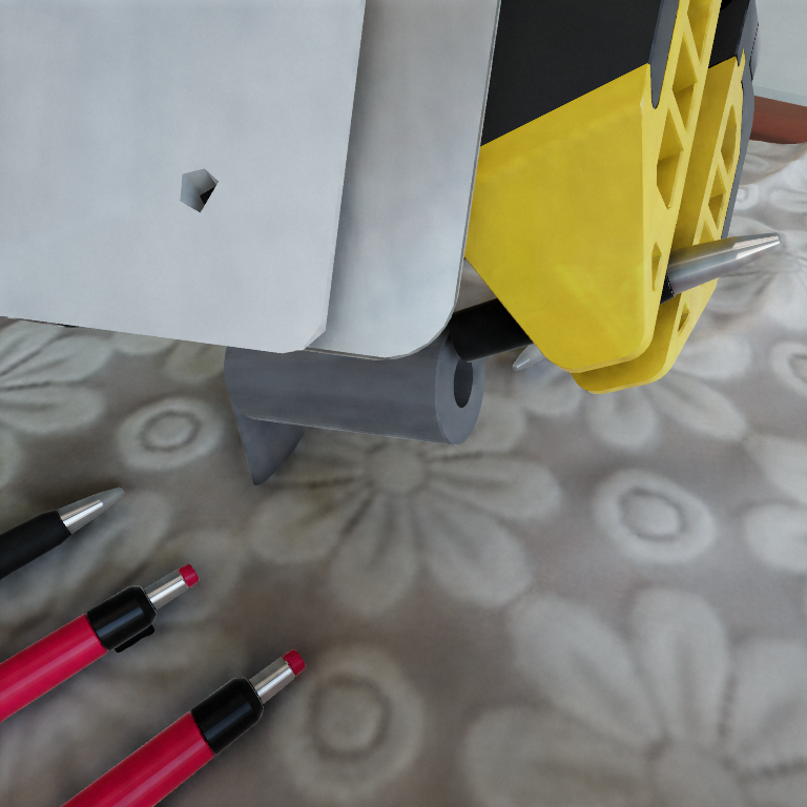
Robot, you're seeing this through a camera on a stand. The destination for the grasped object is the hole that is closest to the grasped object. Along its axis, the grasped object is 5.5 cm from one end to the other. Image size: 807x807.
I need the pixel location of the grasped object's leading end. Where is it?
(462, 336)

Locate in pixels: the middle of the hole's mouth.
(463, 381)

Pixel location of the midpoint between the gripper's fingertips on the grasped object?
(618, 373)

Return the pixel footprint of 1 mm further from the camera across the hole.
1.7

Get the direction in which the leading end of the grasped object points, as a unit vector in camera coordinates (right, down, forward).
[-0.81, 0.21, 0.54]

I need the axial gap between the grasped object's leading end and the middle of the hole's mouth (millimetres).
2.2 mm

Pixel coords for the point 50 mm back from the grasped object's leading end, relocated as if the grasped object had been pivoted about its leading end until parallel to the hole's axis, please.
(746, 348)

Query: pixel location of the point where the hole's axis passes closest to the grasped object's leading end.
(473, 381)

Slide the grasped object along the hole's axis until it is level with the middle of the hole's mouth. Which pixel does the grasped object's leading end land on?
(452, 336)

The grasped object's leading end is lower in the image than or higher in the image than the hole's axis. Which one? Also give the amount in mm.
higher, 9.2 mm

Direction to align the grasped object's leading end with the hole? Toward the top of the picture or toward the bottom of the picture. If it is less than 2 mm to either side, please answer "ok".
down

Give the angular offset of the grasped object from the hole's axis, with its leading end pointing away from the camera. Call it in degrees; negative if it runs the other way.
6.4

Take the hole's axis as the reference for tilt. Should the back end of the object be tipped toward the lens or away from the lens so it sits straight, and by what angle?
Away from the lens, 6.4°

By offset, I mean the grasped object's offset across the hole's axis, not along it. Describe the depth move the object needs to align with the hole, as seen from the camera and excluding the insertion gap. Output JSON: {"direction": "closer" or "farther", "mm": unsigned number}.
{"direction": "farther", "mm": 7.9}

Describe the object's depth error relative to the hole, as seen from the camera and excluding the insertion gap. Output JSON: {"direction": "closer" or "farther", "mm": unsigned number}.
{"direction": "closer", "mm": 7.9}

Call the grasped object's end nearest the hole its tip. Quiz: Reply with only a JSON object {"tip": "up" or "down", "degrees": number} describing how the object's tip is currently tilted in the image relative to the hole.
{"tip": "down", "degrees": 17.3}

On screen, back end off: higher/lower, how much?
Higher, 17.3°
